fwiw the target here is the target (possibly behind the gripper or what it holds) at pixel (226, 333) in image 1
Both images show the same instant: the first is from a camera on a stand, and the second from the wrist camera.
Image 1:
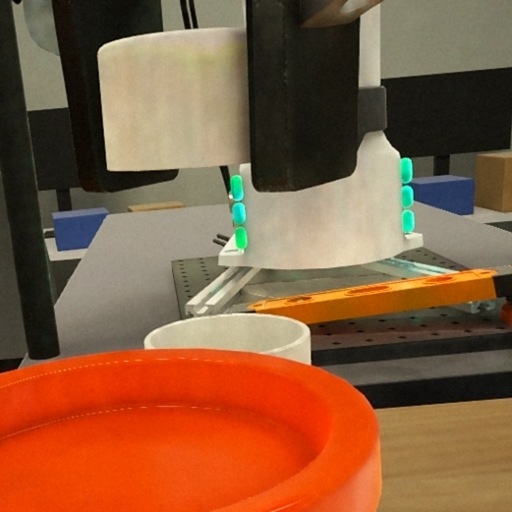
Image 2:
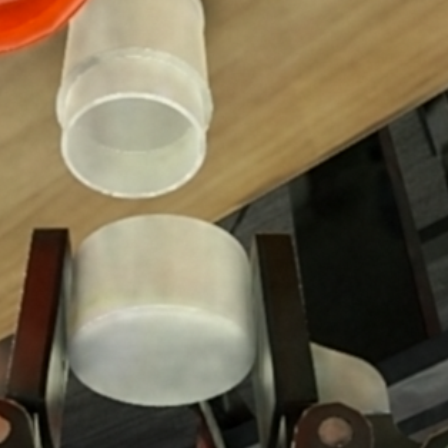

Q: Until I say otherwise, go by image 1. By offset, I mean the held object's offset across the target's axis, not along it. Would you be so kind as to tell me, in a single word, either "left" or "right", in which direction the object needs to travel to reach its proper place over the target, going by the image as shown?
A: right
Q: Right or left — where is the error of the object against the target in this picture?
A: Left
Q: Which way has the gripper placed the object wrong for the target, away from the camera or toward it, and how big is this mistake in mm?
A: Away from the camera, 5.9 mm.
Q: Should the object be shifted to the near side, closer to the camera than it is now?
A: Yes
